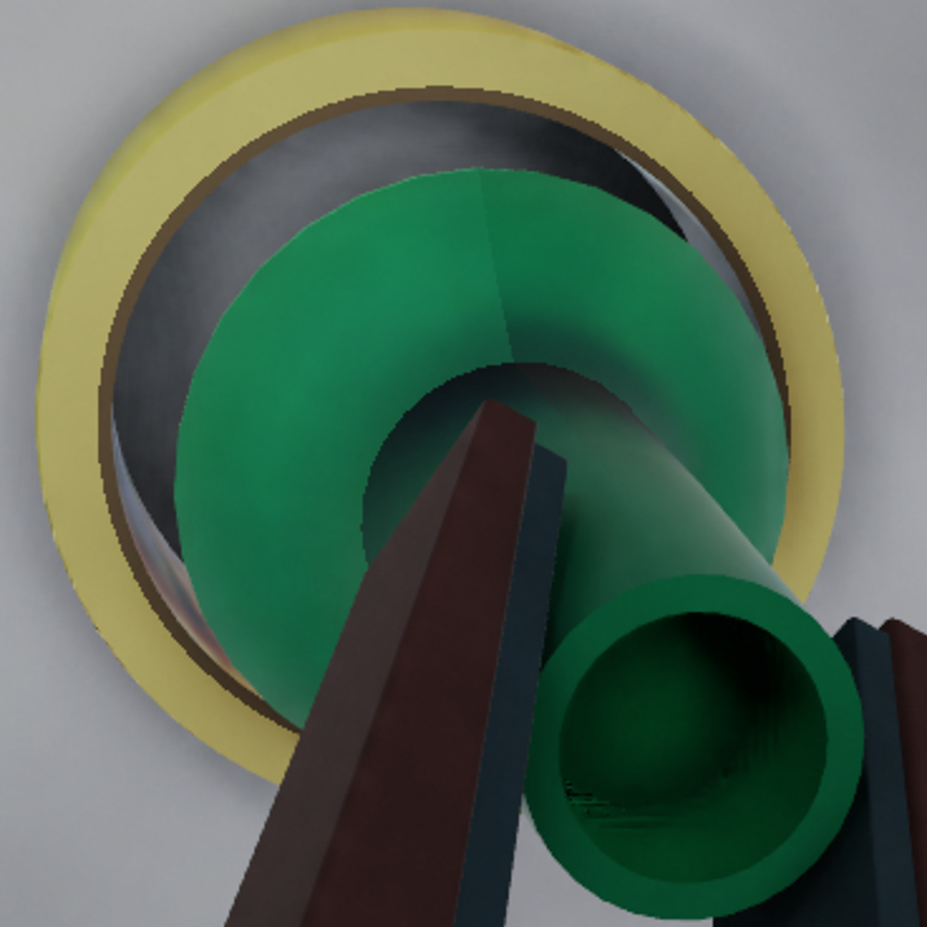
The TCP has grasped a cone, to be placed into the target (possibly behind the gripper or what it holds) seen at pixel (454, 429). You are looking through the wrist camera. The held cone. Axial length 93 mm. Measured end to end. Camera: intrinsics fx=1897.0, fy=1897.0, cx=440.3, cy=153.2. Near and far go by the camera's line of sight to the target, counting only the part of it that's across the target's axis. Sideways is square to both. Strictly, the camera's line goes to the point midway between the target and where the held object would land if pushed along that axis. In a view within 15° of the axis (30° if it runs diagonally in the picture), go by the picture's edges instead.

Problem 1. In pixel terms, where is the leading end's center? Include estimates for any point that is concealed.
(483, 473)

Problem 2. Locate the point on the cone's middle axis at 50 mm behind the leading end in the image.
(565, 593)

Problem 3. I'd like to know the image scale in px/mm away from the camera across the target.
8.4

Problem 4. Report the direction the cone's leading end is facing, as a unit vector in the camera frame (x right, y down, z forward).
[-0.12, -0.04, 0.99]

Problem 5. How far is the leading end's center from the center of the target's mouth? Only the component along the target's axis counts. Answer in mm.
Can't tell exactly from nearly end-on: roughly 2 to 25 mm. A look from the side would help.

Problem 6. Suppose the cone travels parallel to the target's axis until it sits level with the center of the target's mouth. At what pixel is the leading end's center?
(476, 460)

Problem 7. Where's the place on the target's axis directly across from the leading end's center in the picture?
(460, 441)

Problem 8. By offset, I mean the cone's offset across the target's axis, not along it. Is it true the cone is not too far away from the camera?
No

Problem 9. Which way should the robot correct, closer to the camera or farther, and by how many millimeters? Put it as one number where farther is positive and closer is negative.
-5 mm

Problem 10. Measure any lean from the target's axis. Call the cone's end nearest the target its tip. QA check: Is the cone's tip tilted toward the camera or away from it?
The tip is tilted 2° away from the camera.

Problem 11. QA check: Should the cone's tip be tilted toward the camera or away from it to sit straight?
The tip should be tilted 2° toward the camera.
